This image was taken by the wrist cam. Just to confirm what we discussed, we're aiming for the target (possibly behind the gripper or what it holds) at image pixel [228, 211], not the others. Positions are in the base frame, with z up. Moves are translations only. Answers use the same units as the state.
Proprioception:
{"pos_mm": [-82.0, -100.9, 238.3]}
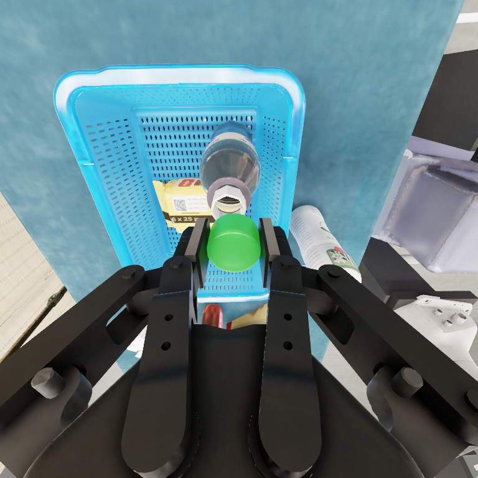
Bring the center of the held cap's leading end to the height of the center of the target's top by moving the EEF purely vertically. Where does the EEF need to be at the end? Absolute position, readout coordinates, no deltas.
[-82.0, -100.9, 216.2]
